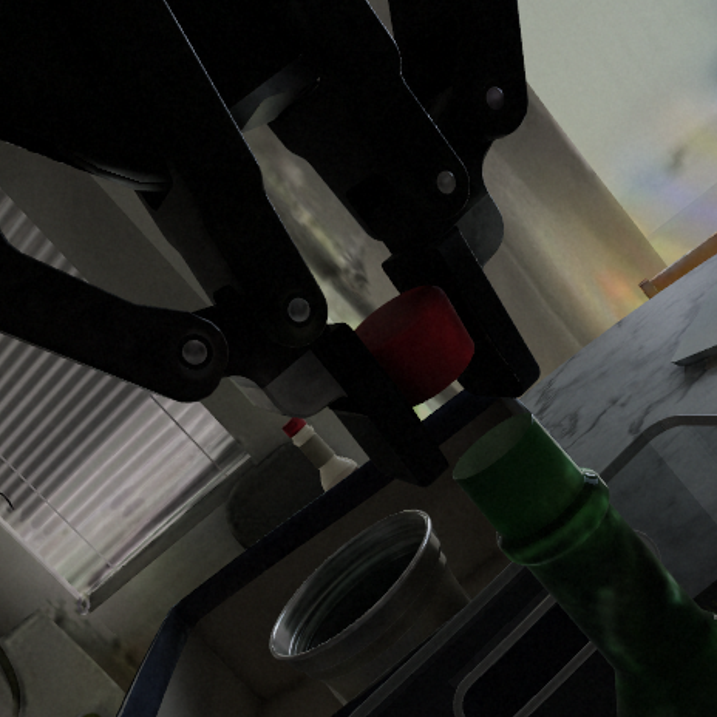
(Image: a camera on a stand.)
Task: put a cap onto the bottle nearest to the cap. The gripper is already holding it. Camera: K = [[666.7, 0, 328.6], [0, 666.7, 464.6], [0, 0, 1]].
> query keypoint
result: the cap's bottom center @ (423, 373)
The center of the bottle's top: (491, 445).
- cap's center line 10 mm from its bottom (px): (399, 336)
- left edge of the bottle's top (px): (451, 477)
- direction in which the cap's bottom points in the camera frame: [0.57, 0.70, 0.43]
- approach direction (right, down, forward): [0.66, 0.73, 0.16]
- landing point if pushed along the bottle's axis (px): (485, 446)

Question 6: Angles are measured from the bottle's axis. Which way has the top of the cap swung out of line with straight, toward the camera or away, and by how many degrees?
Toward the camera, 16°

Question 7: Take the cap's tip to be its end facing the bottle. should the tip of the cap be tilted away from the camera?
no

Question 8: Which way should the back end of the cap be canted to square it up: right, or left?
It should be canted left.

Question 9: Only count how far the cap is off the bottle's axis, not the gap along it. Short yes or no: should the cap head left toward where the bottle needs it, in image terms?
No

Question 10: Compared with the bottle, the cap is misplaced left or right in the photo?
Left

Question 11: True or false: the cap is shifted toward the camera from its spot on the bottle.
False
